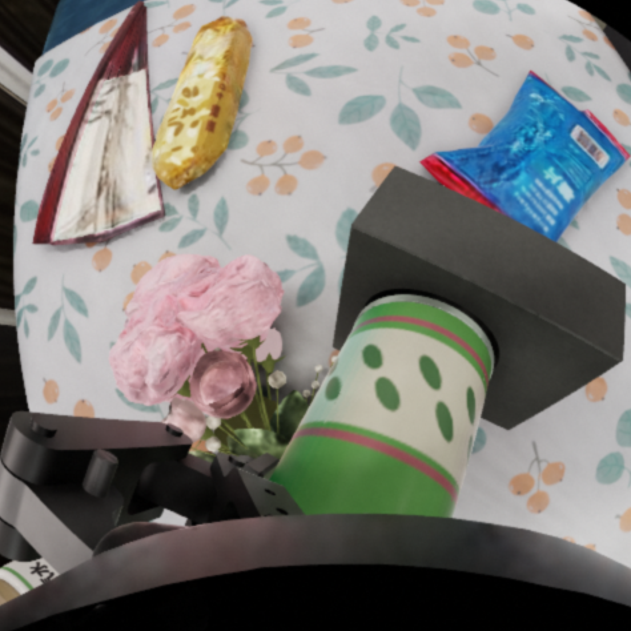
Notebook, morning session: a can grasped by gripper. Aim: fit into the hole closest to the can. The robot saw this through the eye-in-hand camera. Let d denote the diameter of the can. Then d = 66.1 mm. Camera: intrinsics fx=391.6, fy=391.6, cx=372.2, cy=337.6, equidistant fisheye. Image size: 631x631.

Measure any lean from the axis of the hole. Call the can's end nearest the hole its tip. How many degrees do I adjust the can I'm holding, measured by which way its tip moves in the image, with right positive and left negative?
2°
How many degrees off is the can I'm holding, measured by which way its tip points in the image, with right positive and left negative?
-2°
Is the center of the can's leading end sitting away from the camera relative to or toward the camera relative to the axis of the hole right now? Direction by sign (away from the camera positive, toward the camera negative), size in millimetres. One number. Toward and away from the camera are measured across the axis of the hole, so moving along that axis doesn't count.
-5.6
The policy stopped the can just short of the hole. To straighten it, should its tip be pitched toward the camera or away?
Its tip should be pitched toward the camera.
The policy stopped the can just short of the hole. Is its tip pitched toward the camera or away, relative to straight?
Its tip is pitched away from the camera.
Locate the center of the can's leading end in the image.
[422, 351]
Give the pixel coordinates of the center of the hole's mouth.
[428, 339]
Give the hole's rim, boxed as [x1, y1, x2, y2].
[362, 288, 499, 380]
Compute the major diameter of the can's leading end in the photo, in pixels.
144 px
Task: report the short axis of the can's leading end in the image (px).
93 px
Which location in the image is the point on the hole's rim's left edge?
[362, 311]
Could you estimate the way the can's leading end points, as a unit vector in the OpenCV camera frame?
[0.36, -0.70, 0.61]
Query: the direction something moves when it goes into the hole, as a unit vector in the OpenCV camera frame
[0.41, -0.78, 0.47]
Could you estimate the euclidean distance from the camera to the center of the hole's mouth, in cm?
18.9 cm
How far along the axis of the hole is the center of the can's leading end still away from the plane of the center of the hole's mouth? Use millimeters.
10.3 mm
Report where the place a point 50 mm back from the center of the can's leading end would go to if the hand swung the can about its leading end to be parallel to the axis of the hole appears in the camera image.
[378, 449]
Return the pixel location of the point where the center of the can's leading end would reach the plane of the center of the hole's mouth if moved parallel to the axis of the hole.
[429, 333]
